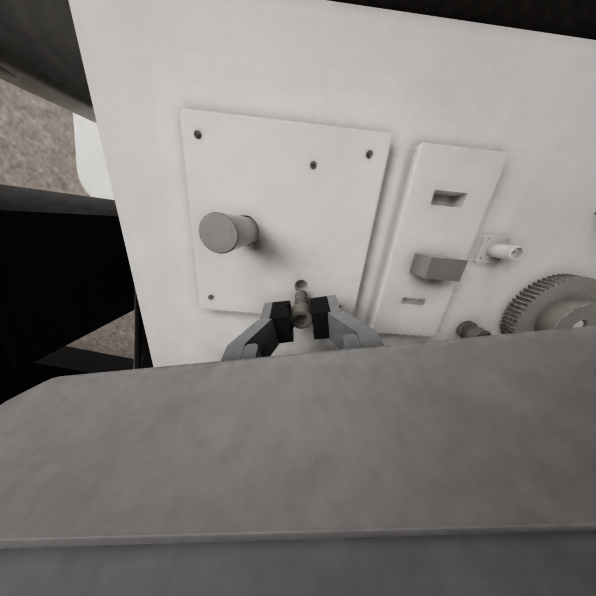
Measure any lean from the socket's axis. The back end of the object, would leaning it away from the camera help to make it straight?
No

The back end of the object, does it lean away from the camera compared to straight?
Yes

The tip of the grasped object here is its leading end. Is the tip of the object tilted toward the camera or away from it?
toward

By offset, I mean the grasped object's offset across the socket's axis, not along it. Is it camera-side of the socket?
No.

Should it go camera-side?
Yes.

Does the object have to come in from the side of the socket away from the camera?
Yes
